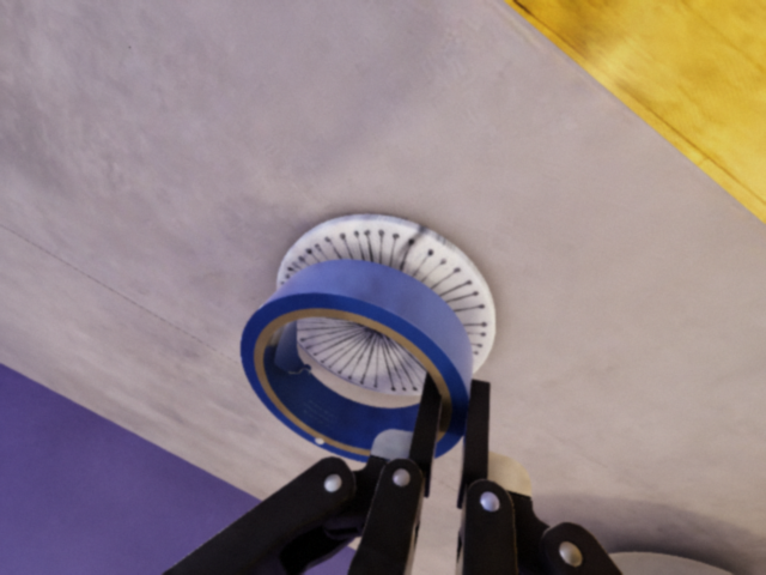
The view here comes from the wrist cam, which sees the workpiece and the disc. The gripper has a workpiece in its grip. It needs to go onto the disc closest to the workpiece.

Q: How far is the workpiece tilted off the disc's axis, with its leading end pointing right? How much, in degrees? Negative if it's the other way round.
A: +2.0
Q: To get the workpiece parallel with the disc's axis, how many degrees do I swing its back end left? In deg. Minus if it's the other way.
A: -2.0
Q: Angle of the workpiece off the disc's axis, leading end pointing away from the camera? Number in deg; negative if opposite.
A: +2.7
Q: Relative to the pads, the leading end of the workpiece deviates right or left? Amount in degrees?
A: 0.4 degrees left
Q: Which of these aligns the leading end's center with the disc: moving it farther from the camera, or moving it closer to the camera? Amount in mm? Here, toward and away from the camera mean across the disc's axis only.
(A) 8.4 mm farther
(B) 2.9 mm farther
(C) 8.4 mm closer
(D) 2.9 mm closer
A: C
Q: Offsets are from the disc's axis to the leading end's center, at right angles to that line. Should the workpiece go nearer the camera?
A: Yes
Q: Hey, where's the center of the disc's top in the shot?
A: (377, 324)
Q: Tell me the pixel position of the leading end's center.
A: (365, 352)
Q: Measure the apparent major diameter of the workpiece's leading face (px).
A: 211
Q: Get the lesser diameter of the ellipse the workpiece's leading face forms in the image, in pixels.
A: 149
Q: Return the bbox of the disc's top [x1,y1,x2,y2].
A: [275, 220, 495, 396]
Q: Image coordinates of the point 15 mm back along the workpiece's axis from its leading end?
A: (354, 376)
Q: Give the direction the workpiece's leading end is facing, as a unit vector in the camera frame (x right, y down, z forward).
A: [0.27, -0.52, 0.81]
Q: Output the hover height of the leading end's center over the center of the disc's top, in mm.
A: 11.1
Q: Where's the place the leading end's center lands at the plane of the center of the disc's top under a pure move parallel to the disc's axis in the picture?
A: (372, 335)
